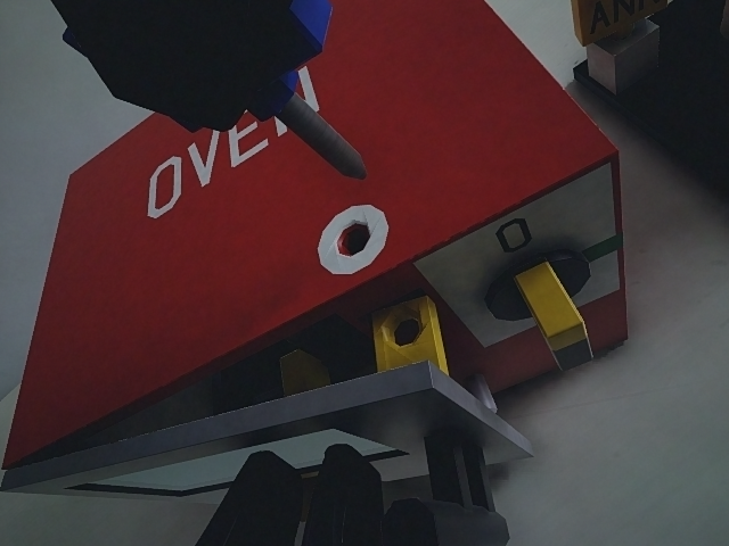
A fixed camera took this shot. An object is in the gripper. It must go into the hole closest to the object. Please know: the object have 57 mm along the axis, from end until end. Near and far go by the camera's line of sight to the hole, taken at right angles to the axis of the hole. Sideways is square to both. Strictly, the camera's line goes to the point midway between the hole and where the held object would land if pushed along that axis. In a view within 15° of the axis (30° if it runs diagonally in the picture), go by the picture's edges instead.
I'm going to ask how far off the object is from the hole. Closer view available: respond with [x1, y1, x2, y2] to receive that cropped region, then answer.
[270, 50, 520, 300]
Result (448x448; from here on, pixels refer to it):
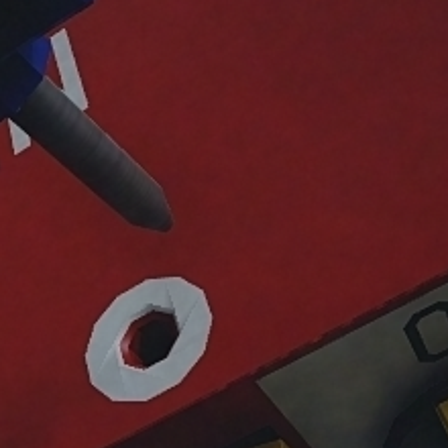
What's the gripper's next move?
Swing the object's top 7.3° right and 6.0° towards the camera, pivoting on its lower end. Move the object 12.0 mm left. Then slide it straight in.
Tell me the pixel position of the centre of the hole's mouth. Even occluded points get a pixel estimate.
(146, 337)
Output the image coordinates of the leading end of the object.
(168, 226)
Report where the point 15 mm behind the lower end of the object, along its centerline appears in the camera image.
(89, 154)
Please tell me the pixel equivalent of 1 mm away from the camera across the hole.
5.1
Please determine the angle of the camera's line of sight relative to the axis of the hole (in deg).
43.9
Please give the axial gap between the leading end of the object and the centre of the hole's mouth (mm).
12.9
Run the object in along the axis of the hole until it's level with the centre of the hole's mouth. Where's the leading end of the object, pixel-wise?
(211, 282)
